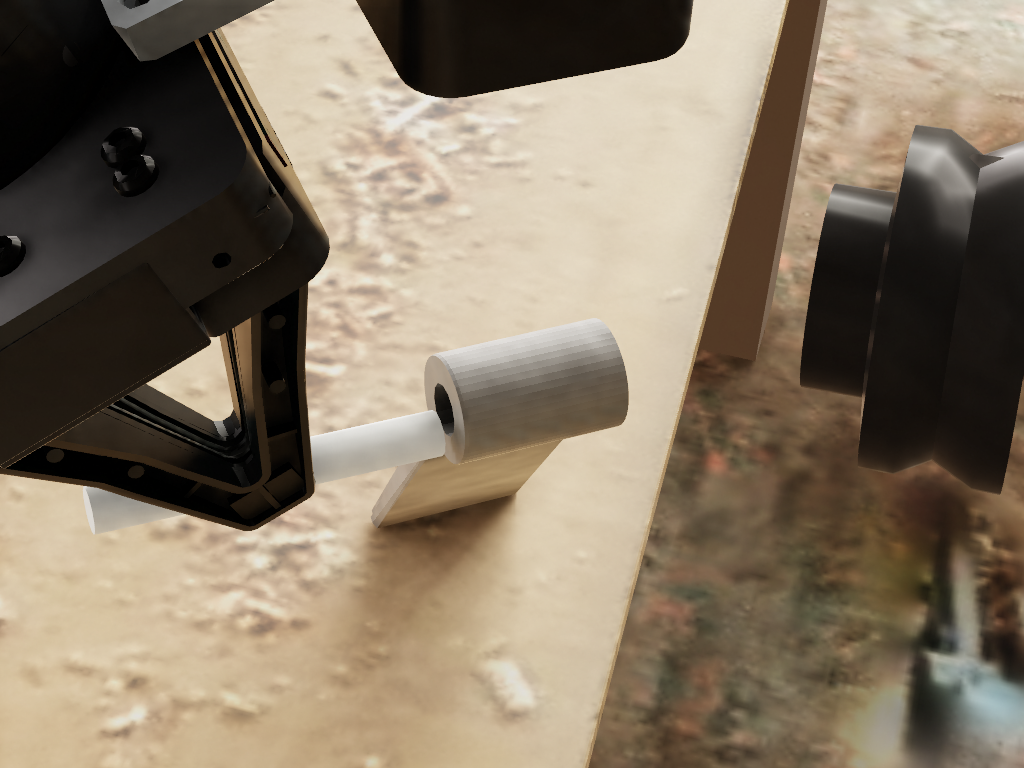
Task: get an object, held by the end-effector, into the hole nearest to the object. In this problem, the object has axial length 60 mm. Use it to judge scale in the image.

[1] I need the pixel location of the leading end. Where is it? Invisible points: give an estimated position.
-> (437, 432)
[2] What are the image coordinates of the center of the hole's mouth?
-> (444, 409)
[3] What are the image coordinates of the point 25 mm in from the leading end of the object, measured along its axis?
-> (296, 464)
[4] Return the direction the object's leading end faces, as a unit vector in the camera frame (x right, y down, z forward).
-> [0.93, -0.20, 0.31]
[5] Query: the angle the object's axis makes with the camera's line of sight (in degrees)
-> 74
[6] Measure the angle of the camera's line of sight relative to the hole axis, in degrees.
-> 73
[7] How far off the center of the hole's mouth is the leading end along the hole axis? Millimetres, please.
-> 2.7 mm
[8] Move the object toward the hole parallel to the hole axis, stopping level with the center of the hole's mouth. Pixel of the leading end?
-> (452, 429)
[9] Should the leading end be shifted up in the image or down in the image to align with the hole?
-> up
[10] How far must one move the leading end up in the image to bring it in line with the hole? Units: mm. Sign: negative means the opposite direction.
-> 3.6
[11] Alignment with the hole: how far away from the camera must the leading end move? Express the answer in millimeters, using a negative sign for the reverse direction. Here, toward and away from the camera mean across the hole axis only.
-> 2.1
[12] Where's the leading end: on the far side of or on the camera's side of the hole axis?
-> camera's side
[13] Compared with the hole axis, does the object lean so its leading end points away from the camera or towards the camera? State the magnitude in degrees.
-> 1° towards
